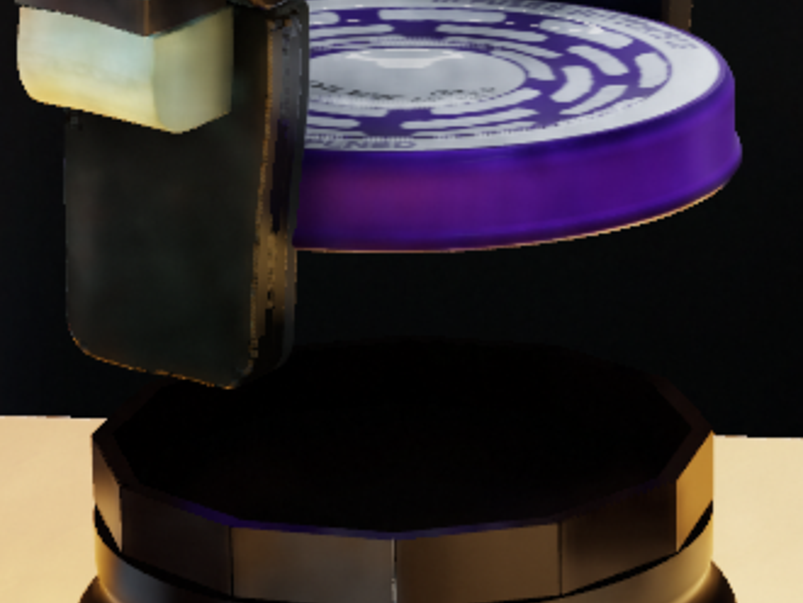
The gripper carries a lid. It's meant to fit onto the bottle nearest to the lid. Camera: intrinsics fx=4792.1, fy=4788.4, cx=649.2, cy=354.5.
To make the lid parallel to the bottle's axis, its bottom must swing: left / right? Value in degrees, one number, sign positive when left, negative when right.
0
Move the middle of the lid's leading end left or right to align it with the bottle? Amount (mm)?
left, 0.3 mm
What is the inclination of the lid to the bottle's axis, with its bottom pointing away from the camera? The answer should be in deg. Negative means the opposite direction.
-1
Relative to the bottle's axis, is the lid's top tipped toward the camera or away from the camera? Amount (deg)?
away, 1°
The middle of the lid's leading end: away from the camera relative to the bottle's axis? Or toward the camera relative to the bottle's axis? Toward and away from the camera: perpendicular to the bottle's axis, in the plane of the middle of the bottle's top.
away
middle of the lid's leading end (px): (404, 159)
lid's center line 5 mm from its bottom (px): (403, 110)
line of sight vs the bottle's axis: 71°
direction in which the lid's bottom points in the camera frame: [0.00, 0.95, 0.30]
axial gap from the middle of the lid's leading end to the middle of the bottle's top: 21.5 mm
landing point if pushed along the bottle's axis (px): (408, 366)
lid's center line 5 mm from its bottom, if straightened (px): (403, 110)
